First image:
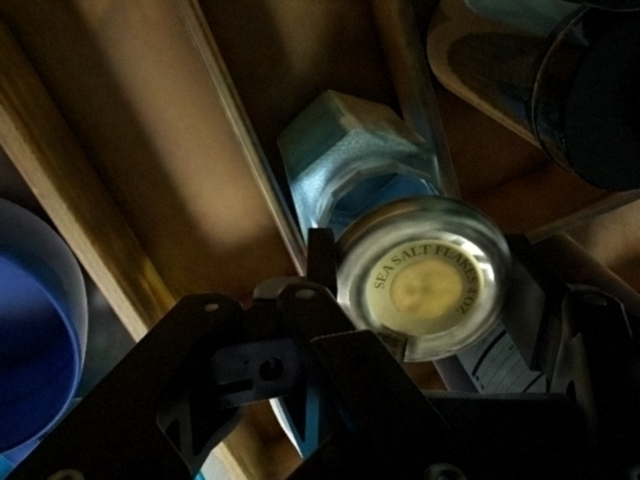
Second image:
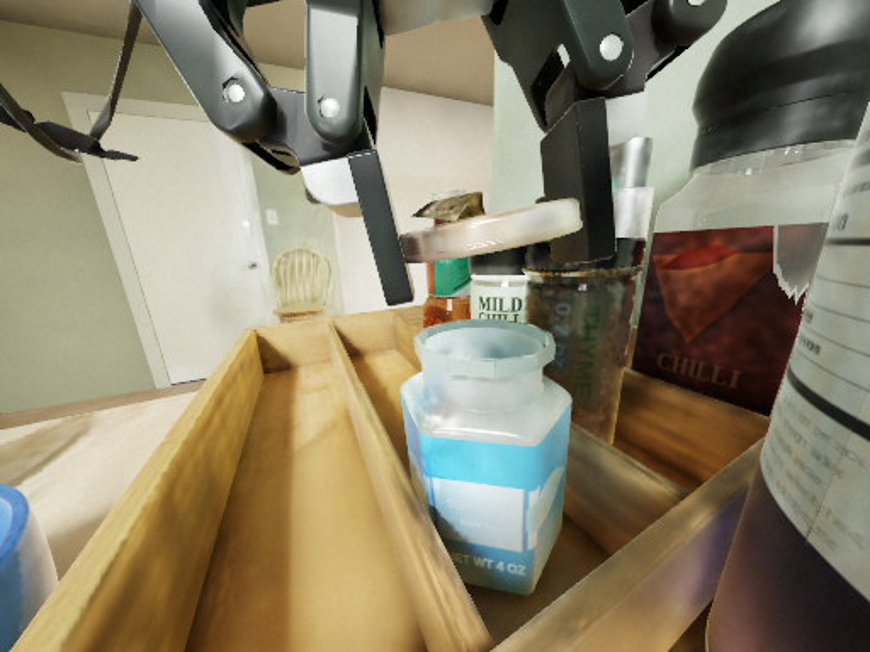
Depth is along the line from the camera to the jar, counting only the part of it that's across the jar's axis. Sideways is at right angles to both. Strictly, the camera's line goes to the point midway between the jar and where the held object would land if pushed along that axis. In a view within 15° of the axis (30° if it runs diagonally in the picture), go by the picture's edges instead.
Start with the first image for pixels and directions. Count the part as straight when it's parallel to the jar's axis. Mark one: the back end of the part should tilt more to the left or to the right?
right
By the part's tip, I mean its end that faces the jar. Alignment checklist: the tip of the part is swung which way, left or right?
right
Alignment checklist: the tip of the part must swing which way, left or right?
left
